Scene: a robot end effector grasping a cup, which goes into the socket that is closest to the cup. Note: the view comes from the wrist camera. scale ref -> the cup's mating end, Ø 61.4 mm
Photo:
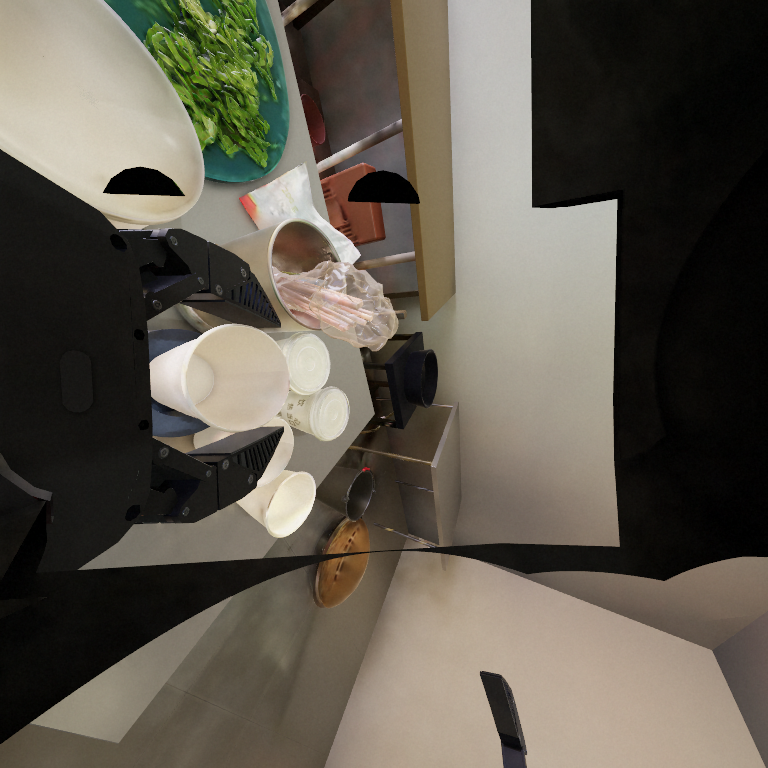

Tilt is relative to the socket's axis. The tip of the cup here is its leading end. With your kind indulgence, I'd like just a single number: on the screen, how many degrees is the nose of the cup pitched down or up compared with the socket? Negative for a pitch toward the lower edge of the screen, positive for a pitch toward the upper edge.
-4°
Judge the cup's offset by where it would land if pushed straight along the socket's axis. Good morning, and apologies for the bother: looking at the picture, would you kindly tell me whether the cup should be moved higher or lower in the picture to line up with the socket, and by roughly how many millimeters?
Lower, by 3.5 mm
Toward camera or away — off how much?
5.0 mm toward the camera.
